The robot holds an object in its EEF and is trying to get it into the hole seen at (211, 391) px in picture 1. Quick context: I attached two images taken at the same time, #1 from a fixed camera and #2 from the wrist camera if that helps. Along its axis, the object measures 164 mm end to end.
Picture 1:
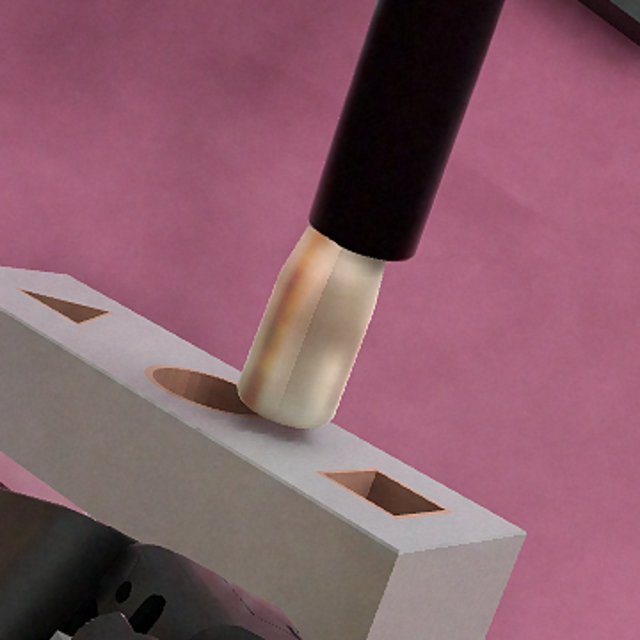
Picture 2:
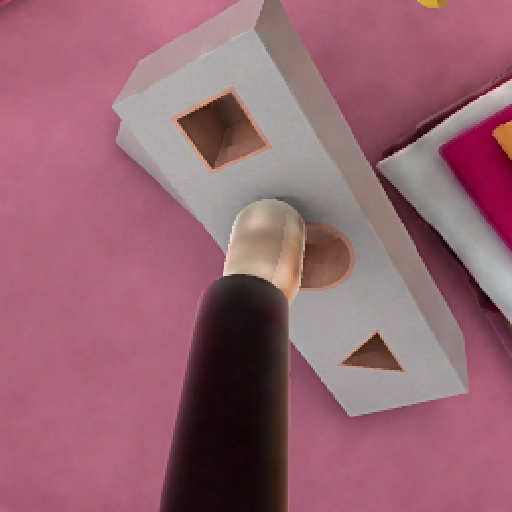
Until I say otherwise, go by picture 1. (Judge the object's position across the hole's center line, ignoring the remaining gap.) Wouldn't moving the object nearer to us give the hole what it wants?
No
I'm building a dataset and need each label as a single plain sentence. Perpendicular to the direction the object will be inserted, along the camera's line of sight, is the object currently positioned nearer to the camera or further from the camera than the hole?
It is positioned nearer to the camera.
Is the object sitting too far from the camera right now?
No
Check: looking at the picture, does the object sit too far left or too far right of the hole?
Too far right
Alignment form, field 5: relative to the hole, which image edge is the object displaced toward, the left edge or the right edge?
Right edge
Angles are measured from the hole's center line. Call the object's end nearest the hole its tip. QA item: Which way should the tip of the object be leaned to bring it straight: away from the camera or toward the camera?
The tip should be leaned 13° toward the camera.
